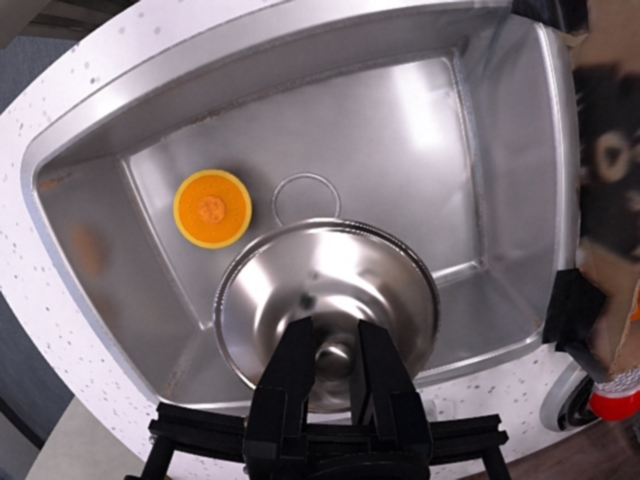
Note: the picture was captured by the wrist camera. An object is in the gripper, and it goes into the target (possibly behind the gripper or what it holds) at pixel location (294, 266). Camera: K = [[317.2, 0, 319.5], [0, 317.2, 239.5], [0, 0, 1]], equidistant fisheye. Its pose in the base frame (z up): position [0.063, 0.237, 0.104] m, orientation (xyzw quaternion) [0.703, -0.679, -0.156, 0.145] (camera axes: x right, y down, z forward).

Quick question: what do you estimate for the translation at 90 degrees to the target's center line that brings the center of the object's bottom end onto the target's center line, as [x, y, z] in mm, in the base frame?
[22.8, 13.0, 0.0]

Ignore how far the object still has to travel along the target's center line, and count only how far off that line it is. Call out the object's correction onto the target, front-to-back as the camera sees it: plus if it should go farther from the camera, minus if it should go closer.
-22.1 mm

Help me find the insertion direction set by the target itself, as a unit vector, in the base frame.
[0.00, 0.00, -1.00]

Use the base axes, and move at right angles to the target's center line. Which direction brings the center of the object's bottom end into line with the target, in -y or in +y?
+y

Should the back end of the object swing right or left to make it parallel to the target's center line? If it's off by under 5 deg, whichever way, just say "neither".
neither

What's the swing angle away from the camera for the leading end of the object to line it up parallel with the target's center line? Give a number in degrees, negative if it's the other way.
-9

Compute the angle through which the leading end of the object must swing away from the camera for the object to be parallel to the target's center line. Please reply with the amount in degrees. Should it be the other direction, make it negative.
-9
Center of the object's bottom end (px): (327, 330)
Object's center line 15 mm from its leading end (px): (327, 353)
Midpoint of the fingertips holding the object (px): (332, 349)
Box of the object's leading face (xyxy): [224, 228, 429, 403]
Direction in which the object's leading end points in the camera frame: [0.01, -0.27, 0.96]
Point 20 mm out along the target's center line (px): (288, 297)
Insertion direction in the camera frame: [0.02, -0.41, 0.91]
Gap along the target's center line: 8.8 mm
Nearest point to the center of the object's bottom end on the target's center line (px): (291, 278)
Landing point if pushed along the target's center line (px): (327, 316)
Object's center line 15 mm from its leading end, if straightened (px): (326, 358)
